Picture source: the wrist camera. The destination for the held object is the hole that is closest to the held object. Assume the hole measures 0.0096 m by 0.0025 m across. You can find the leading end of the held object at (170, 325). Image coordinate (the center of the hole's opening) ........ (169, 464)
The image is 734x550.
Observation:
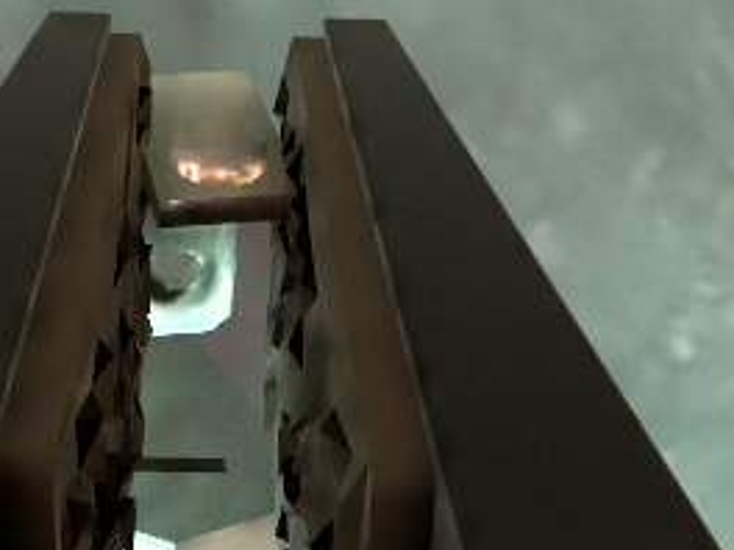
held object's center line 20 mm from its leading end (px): (185, 106)
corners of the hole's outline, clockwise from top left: (112, 456), (224, 458), (227, 473), (111, 470)
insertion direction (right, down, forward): [-0.04, 0.96, 0.29]
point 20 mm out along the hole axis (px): (179, 239)

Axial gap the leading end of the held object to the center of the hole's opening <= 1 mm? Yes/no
no
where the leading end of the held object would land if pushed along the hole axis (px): (163, 484)
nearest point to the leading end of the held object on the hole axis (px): (176, 310)

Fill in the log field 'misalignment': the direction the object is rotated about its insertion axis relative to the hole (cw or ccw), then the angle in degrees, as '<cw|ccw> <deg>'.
ccw 9

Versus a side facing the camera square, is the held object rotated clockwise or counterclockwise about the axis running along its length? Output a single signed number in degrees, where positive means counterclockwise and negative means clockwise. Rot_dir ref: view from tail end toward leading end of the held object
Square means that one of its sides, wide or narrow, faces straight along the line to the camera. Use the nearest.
+13

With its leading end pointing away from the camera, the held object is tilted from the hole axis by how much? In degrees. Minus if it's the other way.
+20

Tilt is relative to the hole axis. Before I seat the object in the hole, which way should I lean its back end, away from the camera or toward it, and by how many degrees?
Away from the camera, by 20 degrees.

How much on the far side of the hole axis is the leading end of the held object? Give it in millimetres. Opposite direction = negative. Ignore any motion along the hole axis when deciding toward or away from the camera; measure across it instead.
-3.4

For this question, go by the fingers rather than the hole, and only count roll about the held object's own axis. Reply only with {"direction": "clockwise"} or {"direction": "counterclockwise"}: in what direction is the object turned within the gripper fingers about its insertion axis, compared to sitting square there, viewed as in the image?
{"direction": "counterclockwise"}
